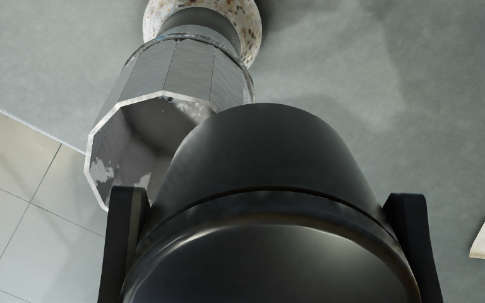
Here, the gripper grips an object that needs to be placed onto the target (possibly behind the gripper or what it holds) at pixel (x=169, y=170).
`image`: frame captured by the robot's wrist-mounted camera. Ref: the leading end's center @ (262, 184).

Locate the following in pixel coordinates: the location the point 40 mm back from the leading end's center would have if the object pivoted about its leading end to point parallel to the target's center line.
(268, 285)
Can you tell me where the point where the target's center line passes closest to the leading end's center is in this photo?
(164, 190)
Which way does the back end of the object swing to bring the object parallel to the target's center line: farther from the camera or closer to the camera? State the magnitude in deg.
closer, 3 degrees
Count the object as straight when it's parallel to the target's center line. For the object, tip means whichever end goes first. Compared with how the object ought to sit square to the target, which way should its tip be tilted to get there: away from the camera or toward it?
Away from the camera
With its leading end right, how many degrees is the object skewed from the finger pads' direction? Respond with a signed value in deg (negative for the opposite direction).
-1
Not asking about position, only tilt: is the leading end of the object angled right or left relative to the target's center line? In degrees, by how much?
left, 1 degree
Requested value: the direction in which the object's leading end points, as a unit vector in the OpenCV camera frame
[-0.01, -0.52, 0.85]
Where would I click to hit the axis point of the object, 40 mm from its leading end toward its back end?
(269, 292)
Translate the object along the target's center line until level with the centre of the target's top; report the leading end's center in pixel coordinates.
(260, 164)
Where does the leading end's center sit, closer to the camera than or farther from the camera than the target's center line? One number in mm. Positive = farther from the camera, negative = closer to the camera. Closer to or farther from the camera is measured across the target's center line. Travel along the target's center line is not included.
-4
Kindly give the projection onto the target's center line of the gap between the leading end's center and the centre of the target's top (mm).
11 mm
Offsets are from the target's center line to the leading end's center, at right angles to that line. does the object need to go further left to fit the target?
yes
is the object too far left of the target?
no
